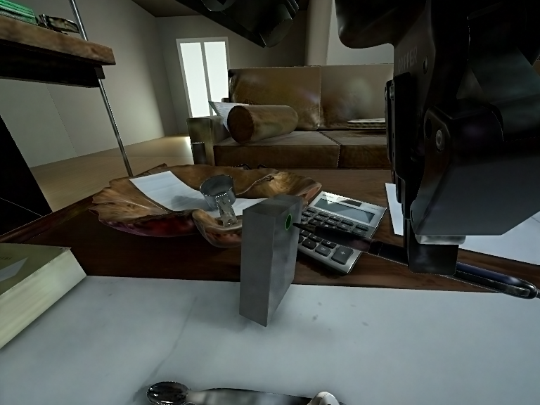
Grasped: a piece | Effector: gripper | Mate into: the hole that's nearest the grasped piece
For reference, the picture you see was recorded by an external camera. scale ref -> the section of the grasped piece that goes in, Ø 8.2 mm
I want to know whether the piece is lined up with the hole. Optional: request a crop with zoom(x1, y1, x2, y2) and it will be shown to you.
zoom(250, 190, 350, 290)
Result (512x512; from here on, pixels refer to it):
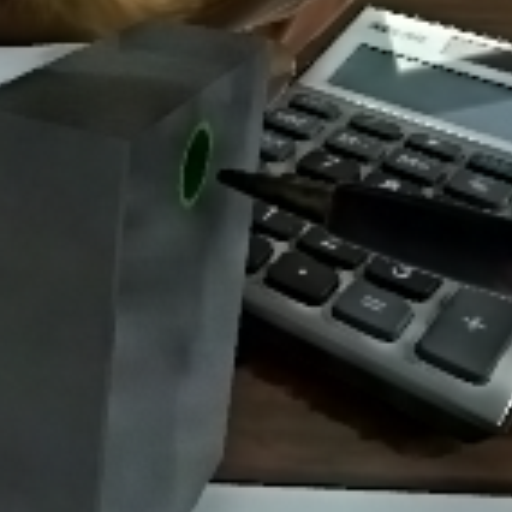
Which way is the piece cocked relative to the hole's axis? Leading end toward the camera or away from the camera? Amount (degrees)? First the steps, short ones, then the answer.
If it were straight, the piece would be seen about 74° from end-on
It's seen about 81° from end-on
Its rear end leans 81 - 74 = 7° away from the camera, so its leading end points toward the camera
Answer: Toward, 7°
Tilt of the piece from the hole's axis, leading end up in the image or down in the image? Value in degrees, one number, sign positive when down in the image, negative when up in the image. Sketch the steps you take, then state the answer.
Leading end at [217, 174]
30 mm back along its center line: [427, 235]
If it were straight, that would be at [429, 223]
The difference has a component of 11.7 px down in the image
At about 7.4 px/mm, that's 11.7 / 7.4 = 1.6 mm
Its rear end leans asin(1.6 / 30) = 3° that way, so its leading end points up in the image
Answer: -3
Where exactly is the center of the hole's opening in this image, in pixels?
[196, 164]
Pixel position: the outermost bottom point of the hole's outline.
[188, 200]
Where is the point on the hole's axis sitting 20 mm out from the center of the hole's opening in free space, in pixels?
[335, 196]
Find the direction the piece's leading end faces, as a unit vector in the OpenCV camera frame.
[-0.92, -0.25, 0.29]
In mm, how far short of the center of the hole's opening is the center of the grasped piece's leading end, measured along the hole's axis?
2.1 mm
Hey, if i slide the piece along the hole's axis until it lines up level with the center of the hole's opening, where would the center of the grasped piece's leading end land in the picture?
[204, 171]
